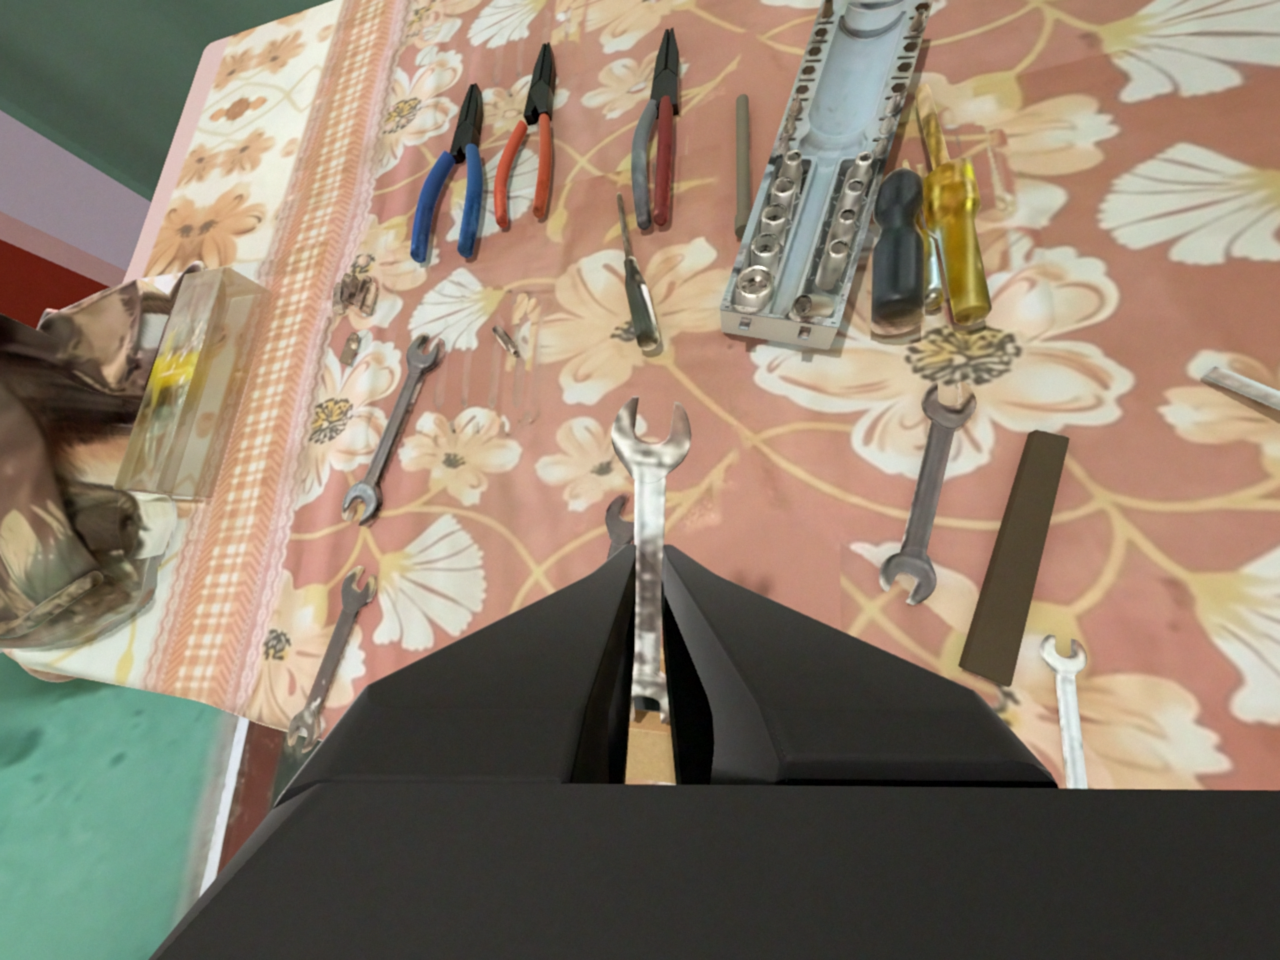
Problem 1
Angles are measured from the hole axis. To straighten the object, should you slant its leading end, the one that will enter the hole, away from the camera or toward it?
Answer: toward
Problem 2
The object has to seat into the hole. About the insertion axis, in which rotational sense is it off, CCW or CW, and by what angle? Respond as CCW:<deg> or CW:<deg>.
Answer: CCW:7
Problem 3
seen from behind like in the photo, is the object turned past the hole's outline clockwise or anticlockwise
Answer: anticlockwise
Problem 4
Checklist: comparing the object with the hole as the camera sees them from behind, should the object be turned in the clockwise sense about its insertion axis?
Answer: Yes
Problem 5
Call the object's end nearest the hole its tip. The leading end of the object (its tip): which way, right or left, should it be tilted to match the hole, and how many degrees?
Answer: Right, 5°
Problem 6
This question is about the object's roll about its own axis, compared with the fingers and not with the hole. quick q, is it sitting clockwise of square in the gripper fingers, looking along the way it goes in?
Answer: yes
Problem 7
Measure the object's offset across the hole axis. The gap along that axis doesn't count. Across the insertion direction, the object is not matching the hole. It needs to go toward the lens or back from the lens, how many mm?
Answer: Back from the lens, 11.7 mm.
